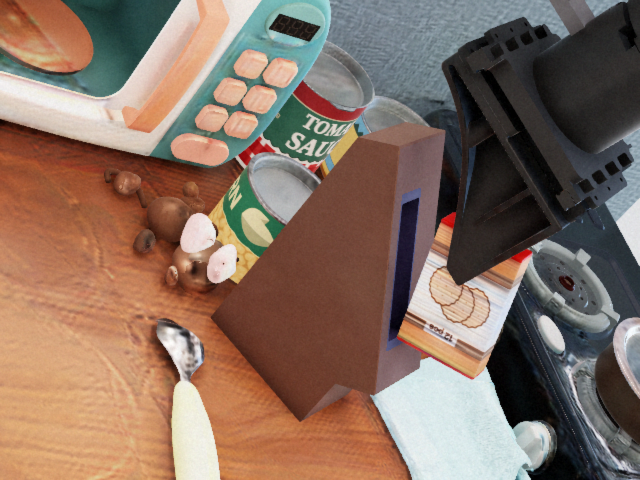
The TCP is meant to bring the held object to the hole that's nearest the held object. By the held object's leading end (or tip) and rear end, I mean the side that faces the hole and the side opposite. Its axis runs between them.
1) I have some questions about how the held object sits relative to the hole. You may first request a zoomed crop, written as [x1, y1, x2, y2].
[330, 150, 620, 440]
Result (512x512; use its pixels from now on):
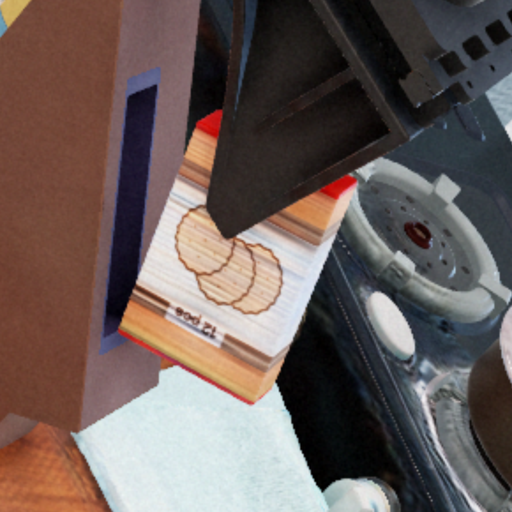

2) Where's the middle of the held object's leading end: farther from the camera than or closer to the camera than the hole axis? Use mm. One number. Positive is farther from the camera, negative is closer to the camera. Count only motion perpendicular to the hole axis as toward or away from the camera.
+0.2

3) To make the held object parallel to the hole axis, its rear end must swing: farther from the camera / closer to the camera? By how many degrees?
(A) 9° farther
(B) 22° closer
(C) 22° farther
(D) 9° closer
D

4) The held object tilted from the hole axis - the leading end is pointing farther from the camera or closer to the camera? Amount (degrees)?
Closer, 9°

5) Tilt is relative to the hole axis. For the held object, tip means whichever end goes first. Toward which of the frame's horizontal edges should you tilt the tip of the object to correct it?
Toward the bottom edge

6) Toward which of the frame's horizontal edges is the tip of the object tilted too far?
Toward the top edge

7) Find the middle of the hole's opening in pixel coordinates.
(130, 211)

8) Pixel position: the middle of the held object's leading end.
(166, 221)

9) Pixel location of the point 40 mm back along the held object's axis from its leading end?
(281, 282)

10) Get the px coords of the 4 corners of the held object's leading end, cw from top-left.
(196, 120), (219, 107), (138, 316), (115, 333)

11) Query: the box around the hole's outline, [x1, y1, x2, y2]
[102, 83, 157, 339]

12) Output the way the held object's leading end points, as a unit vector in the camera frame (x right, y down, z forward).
[-0.83, -0.45, 0.33]

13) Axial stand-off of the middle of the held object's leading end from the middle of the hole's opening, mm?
12.6 mm

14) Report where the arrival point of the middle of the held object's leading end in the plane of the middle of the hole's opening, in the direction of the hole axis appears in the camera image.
(130, 211)

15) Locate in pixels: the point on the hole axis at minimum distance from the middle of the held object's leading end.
(166, 221)
